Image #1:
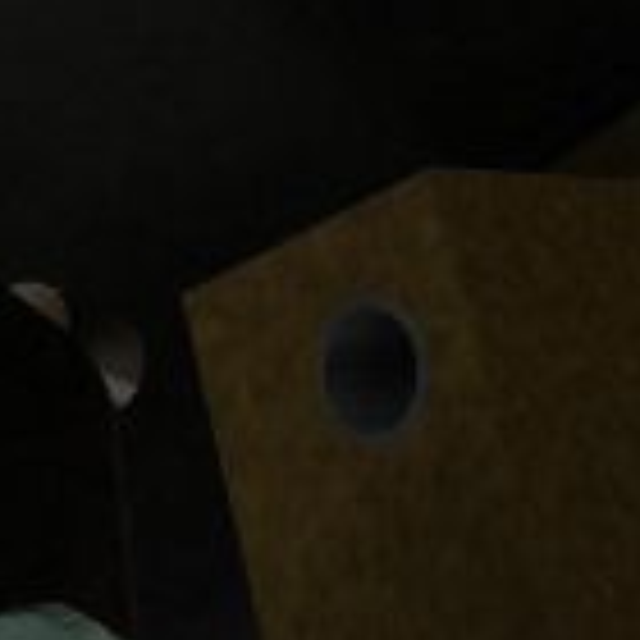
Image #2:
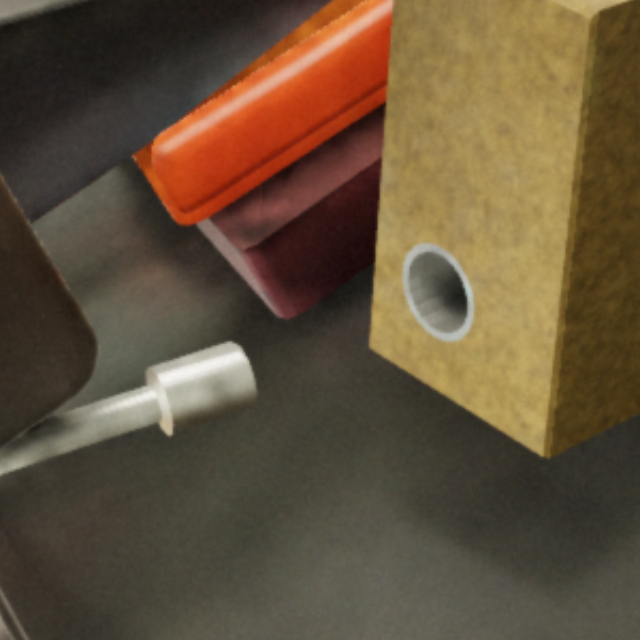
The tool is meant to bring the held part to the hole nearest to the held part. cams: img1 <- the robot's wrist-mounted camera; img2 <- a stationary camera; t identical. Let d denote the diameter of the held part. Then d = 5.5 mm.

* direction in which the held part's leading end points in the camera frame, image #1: [0.54, 0.34, 0.77]
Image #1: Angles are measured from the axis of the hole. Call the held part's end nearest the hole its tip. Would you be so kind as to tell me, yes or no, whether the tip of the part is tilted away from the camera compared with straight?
Yes
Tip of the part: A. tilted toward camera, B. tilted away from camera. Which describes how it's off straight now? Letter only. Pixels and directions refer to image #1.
B
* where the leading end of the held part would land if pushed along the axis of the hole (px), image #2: (434, 292)
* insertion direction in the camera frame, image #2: [0.74, -0.28, 0.61]
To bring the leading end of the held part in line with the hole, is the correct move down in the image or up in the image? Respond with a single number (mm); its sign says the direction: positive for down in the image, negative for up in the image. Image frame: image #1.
0.3
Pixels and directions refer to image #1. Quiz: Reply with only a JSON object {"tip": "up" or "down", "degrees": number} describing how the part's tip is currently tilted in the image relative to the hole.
{"tip": "down", "degrees": 13}
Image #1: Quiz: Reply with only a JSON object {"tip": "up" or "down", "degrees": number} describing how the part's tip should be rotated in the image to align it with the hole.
{"tip": "up", "degrees": 13}
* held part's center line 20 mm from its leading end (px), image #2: (3, 452)
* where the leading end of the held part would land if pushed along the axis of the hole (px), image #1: (373, 365)
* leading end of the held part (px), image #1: (102, 368)
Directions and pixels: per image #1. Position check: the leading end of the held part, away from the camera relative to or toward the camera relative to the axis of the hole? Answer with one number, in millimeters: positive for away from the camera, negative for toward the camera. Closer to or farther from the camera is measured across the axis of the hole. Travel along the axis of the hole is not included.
-0.3
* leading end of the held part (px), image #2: (244, 373)
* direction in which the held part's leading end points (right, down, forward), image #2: [0.90, -0.28, 0.32]
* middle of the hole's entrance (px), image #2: (437, 292)
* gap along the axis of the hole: 20.8 mm
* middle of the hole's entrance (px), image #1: (370, 370)
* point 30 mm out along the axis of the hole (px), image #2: (155, 413)
